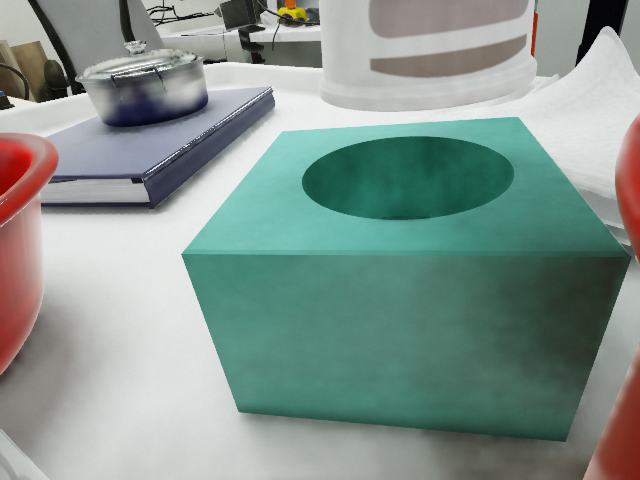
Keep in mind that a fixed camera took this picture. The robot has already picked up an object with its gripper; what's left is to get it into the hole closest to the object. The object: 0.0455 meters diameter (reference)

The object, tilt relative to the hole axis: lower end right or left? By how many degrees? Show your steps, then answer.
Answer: Lower end at (420, 82)
10 mm back along its center line: (420, 32)
If it were straight, that would be at (421, 32)
The difference has a component of 0.6 px left
At about 4.95 px/mm, that's 0.6 / 4.95 = 0.1 mm
Its rear end leans asin(0.1 / 10) = 1° that way, so its lower end points right
Answer: right, 1 degree
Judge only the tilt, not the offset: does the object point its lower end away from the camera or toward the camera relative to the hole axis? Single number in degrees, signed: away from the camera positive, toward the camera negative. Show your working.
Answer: Lower end at (420, 82)
10 mm back along its center line: (420, 32)
If it were straight, that would be at (421, 32)
The difference has a component of 0.1 px toward the camera
At about 0.54 px/mm, that's 0.1 / 0.54 = 0.2 mm
Its rear end leans asin(0.2 / 10) = 1° that way, so its lower end points away from the camera
Answer: 1
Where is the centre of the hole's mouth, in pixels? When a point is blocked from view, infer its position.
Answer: (402, 169)
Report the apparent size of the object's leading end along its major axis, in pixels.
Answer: 216 px
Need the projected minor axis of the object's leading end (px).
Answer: 48 px
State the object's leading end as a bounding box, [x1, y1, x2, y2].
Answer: [319, 60, 535, 112]
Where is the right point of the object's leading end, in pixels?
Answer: (532, 72)
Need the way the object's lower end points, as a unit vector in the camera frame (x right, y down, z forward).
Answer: [0.13, 0.84, 0.53]
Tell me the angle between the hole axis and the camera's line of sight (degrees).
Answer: 67 degrees
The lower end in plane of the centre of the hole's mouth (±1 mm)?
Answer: no
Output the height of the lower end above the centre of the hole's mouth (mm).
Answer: 20.6 mm
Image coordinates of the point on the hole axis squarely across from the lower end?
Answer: (401, 84)
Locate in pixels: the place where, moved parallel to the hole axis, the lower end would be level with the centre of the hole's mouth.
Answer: (419, 168)
